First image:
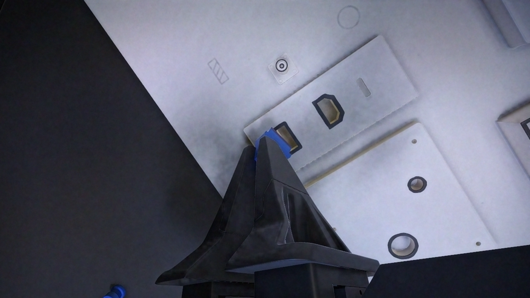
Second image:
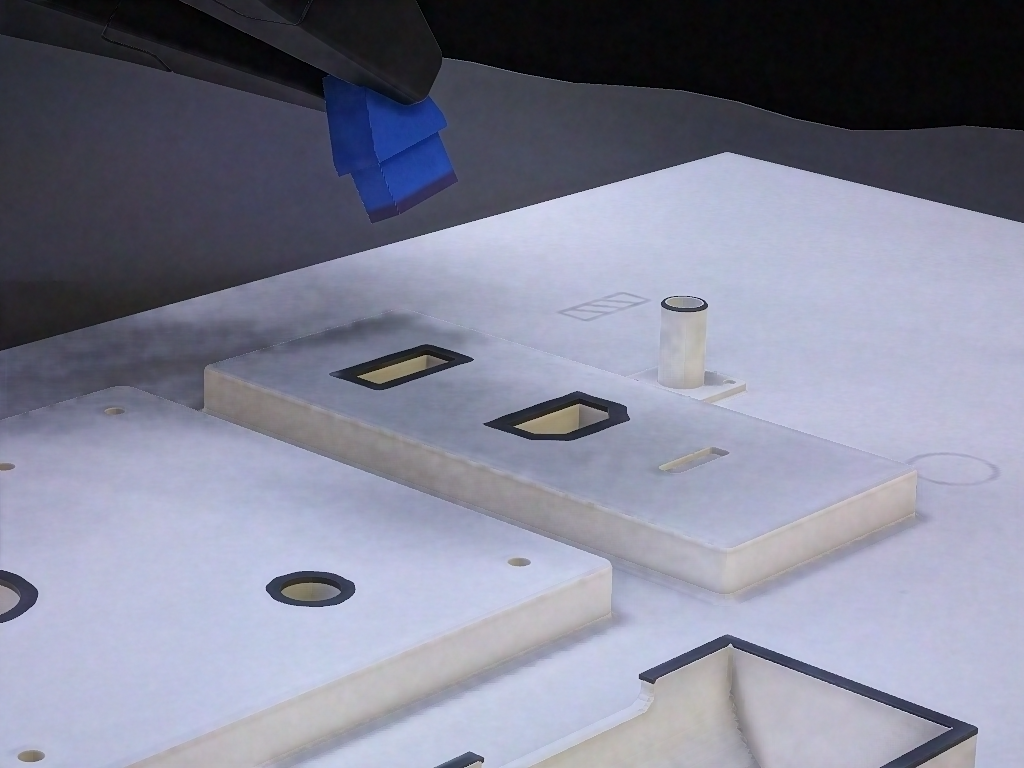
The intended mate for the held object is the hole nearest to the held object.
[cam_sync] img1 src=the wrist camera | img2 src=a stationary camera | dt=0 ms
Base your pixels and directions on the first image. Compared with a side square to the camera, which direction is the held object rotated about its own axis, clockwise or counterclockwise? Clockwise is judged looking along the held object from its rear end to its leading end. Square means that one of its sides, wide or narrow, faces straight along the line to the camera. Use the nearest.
Clockwise
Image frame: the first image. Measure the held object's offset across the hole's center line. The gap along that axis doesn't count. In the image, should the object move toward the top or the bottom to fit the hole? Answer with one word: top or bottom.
bottom
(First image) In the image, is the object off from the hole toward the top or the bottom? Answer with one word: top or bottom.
top
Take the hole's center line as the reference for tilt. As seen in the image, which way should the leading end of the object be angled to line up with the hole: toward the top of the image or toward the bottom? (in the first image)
bottom
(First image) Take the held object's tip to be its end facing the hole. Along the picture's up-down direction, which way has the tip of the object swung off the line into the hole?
Upward
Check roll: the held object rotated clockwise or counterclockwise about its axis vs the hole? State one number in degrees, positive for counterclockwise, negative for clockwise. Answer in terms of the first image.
10
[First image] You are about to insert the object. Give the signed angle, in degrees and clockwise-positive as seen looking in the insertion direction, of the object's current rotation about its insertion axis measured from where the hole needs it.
-10°
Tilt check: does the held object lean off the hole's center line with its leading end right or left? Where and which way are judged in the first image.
Right
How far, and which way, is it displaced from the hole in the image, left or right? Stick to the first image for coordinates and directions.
4.1 mm left
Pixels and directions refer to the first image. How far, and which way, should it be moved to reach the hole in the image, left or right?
4.1 mm right
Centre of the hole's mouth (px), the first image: (287, 138)
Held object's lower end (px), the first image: (278, 140)
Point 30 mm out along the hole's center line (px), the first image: (284, 144)
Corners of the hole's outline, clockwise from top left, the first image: (275, 130), (284, 125), (298, 146), (290, 151)
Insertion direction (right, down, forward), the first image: [0.13, -0.17, 0.98]
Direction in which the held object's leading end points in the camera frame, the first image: [0.35, -0.50, 0.79]
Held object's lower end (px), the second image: (415, 202)
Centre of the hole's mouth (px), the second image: (403, 366)
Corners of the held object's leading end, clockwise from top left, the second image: (371, 223), (430, 190), (458, 181), (399, 214)
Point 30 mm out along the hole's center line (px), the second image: (405, 199)
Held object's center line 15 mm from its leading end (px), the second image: (381, 121)
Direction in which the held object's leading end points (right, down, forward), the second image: [0.38, 0.91, 0.17]
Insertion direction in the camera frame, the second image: [-0.02, 0.94, 0.33]
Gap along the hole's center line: 28.3 mm
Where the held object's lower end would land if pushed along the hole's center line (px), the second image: (413, 358)
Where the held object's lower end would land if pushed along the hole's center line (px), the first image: (281, 135)
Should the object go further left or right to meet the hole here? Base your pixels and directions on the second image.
left
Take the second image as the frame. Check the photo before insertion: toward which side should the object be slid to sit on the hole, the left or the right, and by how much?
The left, 1.7 mm
